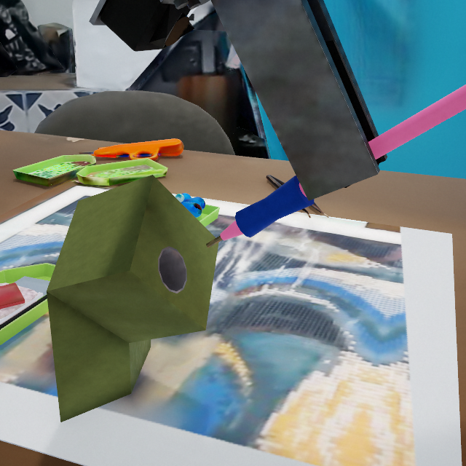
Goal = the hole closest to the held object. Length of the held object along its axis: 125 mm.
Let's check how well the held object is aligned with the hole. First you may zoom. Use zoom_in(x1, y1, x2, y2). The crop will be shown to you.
zoom_in(120, 150, 300, 330)
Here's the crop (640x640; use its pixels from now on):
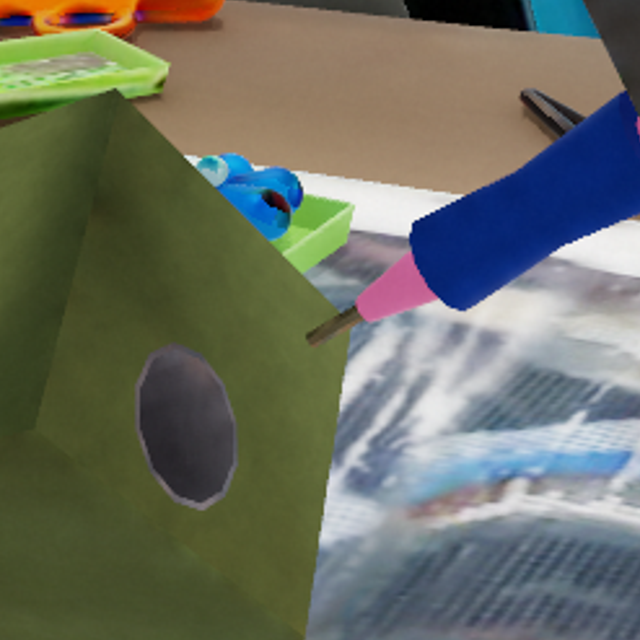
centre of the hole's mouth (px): (188, 425)
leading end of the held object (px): (312, 340)
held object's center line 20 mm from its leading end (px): (451, 259)
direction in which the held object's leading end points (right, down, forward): [-0.75, 0.43, 0.50]
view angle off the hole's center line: 55 degrees
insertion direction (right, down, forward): [-0.85, 0.22, 0.47]
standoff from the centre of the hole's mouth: 13.4 mm
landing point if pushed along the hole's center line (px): (213, 365)
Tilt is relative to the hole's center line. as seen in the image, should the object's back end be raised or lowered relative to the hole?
it should be lowered.
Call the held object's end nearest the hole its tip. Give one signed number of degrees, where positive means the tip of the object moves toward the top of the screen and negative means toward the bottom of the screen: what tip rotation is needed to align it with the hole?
13
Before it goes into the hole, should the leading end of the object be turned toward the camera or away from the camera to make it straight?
toward
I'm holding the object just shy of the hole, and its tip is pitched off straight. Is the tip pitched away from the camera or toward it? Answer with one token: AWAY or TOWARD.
AWAY
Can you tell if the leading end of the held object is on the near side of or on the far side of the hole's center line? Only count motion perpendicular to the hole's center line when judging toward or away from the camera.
far side
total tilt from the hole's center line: 13 degrees
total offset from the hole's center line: 9.5 mm
